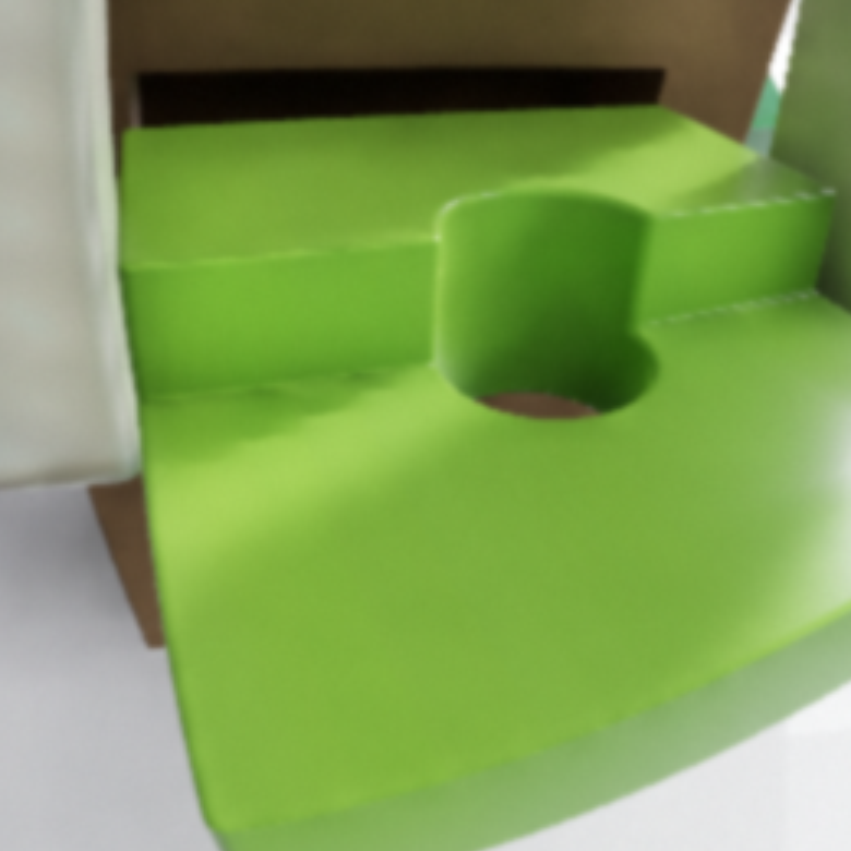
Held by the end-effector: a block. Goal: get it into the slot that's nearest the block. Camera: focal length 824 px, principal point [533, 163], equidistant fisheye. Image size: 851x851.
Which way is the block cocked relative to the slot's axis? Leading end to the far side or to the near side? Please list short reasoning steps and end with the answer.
If it were straight, the block would be seen about 39° from end-on
It's seen about 29° from end-on
Its tail end leans 39 - 29 = 10° to the near side, so its leading end points to the far side
=> Far side
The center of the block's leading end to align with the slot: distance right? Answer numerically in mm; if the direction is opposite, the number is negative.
1.9
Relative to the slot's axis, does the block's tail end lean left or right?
Right
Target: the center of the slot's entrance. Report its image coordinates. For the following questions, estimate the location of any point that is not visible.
[411, 154]
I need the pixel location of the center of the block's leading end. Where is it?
[415, 204]
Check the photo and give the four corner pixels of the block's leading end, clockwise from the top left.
[121, 127], [661, 104], [639, 257], [139, 317]
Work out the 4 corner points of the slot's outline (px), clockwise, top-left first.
[128, 73], [667, 68], [625, 215], [142, 250]
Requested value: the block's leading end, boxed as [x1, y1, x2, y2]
[121, 104, 661, 317]
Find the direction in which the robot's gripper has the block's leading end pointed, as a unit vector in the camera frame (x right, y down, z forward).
[-0.44, -0.32, 0.84]
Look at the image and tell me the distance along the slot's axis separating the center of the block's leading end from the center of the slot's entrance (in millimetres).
7.5
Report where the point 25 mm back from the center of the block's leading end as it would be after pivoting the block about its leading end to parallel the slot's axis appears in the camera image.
[495, 374]
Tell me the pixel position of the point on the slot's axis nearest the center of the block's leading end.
[429, 192]
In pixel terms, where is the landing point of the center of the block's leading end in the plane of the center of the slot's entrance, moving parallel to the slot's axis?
[398, 166]
